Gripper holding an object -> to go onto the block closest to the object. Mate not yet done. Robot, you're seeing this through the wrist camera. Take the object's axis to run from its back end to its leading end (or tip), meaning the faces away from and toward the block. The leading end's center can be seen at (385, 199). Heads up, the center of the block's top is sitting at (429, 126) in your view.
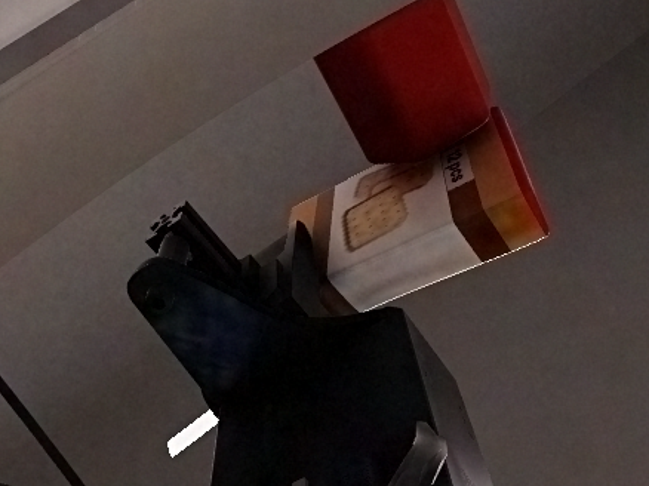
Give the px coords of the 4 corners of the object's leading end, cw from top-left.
(289, 206), (499, 99), (529, 187), (265, 303)
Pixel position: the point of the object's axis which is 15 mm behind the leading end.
(410, 235)
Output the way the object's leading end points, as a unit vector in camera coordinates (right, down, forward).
[-0.56, -0.71, -0.42]
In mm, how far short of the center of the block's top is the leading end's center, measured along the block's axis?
5.2 mm
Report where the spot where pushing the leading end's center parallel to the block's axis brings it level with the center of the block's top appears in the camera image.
(377, 184)
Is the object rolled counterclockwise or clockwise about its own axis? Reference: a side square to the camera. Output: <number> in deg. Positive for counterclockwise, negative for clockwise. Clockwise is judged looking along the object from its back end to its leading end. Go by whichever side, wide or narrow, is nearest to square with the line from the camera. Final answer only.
18
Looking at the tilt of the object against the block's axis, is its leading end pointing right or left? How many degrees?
Left, 5°
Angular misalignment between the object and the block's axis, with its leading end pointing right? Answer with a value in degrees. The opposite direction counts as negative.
-5
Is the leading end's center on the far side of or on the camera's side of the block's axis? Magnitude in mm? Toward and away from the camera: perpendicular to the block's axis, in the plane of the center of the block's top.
Camera's side, 20.2 mm
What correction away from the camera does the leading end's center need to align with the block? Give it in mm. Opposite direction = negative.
20.2
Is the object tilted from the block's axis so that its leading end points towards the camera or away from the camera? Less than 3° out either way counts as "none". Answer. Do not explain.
none
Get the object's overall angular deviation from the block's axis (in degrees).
5°
